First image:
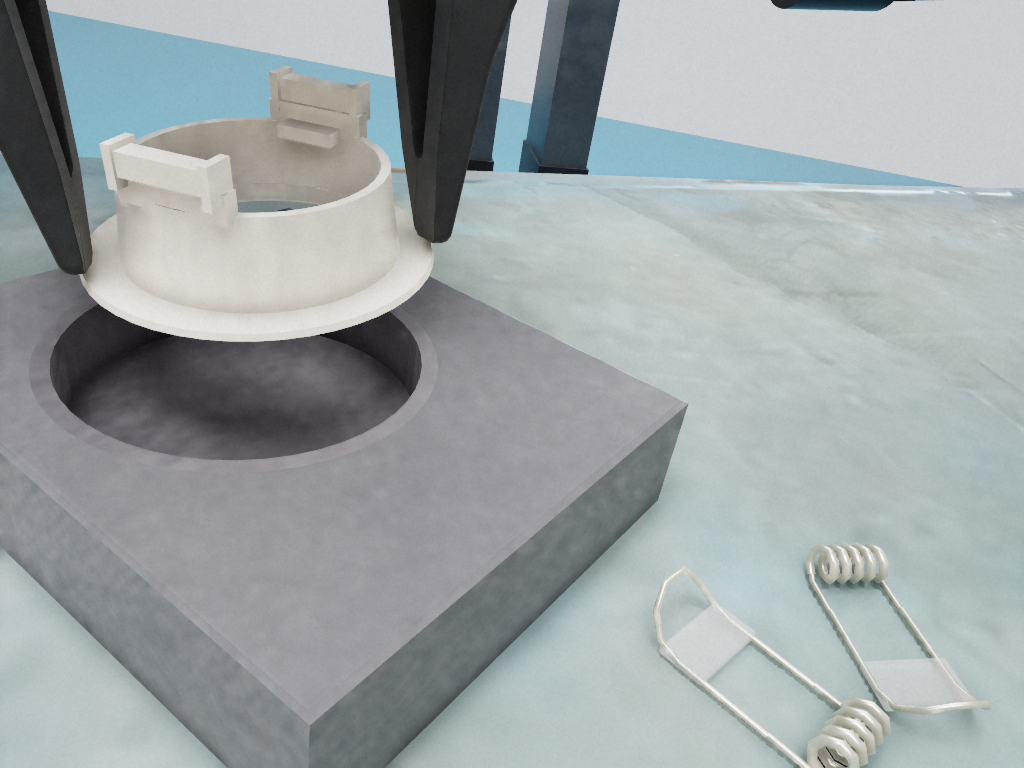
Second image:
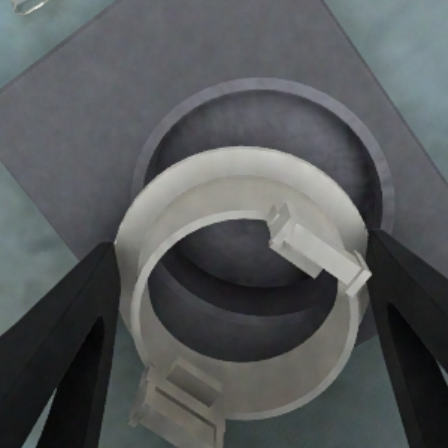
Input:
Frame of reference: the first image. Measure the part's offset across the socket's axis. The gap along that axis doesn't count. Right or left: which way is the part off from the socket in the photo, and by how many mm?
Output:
Right, 3.5 mm
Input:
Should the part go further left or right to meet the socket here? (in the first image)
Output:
left
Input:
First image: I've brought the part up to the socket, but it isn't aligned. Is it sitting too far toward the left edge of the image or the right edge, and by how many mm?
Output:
The right edge, 3.5 mm
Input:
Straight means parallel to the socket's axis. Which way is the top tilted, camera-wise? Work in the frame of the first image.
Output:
Toward the camera.
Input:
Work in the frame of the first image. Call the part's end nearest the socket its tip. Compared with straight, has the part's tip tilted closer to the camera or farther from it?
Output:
Farther from the camera.
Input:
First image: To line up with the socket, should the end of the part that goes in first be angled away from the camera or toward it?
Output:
toward
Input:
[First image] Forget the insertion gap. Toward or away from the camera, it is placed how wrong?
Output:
Too far away from the camera
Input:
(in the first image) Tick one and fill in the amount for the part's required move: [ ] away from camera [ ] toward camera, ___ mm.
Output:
Toward camera, 9.8 mm
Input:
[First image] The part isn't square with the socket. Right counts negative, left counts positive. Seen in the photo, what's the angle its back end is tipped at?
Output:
4.1°
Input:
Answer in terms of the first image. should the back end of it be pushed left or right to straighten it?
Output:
right
